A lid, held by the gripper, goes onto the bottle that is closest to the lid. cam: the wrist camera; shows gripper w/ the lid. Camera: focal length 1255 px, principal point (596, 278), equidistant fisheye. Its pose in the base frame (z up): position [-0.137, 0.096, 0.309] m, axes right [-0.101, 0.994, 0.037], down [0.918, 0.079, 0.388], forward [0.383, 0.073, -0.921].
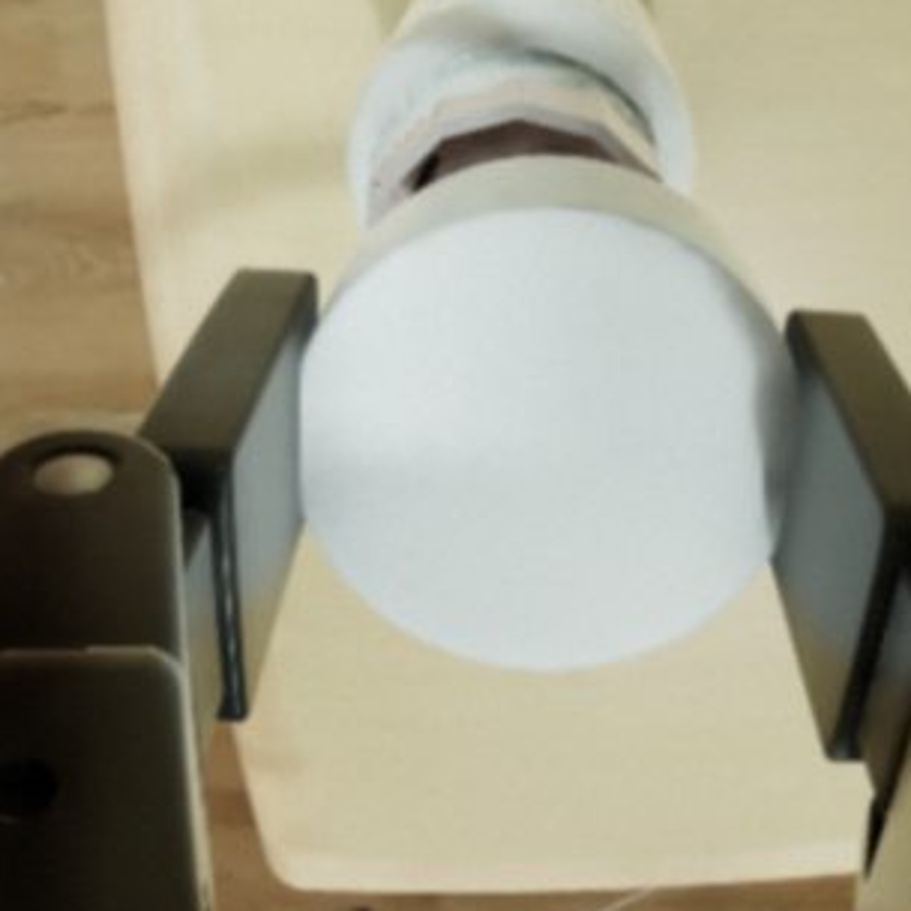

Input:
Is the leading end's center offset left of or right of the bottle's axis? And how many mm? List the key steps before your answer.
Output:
Leading end at (548, 381), bottle at (520, 259)
Gap along the axis ≈ 30.7 mm
Pushed straight on, it lands at (547, 260)
Its miss has a component of 27.3 px right
Scale that way ≈ 8.51 px/mm
Offset = 27.3 / 8.51 = 3.2 mm
Answer: Right, 3.2 mm
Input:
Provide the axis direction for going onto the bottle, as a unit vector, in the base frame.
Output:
[0.00, 0.00, -1.00]
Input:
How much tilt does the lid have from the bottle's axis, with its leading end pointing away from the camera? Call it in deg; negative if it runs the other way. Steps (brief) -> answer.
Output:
Leading end at (548, 381)
10 mm back along its center line: (547, 426)
If it were straight, that would be at (548, 433)
The difference has a component of 7.5 px closer to the camera
At about 9.85 px/mm, that's 7.5 / 9.85 = 0.8 mm
Its back end leans asin(0.8 / 10) = 5° that way, so its leading end points farther from the camera
Answer: 5
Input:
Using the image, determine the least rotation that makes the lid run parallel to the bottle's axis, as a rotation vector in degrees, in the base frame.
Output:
[-1, 4, 0]
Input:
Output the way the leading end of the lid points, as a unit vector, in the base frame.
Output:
[0.07, 0.01, -1.00]
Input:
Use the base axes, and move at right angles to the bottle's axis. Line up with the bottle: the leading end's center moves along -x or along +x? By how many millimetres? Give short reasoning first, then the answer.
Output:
Move right ≈ -3.2 mm, along [-0.06, 1.00, 0.00]
Move farther from the camera ≈ -0.1 mm, along [1.00, 0.06, 0.00]
x: -3.2 × -0.06 + -0.1 × 1.0 = 0.1 mm
Answer: +x, 0.1 mm
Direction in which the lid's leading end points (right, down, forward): [-0.03, -0.32, 0.95]
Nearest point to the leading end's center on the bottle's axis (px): (514, 380)
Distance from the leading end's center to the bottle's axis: 3.2 mm
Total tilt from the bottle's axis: 4 degrees
